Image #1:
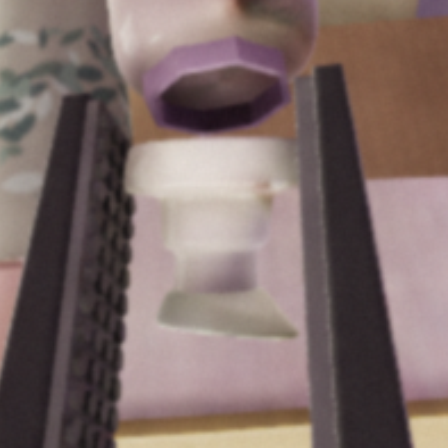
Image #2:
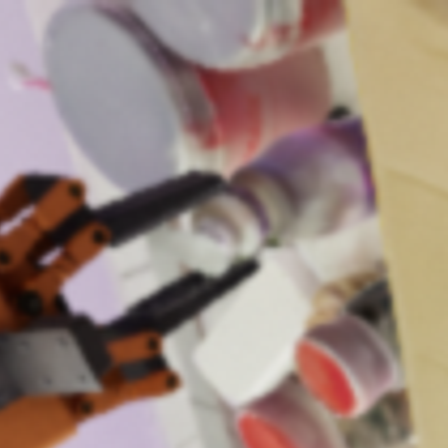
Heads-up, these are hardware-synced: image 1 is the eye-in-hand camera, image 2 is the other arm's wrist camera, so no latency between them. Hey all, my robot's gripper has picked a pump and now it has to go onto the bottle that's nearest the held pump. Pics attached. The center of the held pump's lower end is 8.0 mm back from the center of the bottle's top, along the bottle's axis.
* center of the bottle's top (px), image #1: (220, 101)
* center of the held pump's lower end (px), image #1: (221, 143)
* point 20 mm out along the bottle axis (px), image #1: (233, 211)
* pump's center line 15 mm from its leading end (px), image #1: (223, 237)
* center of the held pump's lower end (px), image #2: (228, 223)
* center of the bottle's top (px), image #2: (240, 217)
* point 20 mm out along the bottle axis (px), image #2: (208, 230)
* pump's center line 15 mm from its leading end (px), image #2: (214, 238)
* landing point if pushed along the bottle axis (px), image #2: (241, 218)
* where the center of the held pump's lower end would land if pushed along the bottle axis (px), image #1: (216, 102)
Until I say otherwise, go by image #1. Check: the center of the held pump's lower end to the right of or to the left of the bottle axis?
left
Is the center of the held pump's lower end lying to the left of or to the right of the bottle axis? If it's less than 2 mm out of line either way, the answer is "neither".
neither
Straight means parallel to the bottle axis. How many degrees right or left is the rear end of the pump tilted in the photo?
5° left.
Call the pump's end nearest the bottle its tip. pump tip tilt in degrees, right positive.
5
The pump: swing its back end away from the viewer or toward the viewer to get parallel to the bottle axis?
toward
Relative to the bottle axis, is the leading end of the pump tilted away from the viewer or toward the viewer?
toward
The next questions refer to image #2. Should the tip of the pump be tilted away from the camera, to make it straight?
No
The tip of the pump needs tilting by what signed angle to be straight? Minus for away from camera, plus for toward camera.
+15°
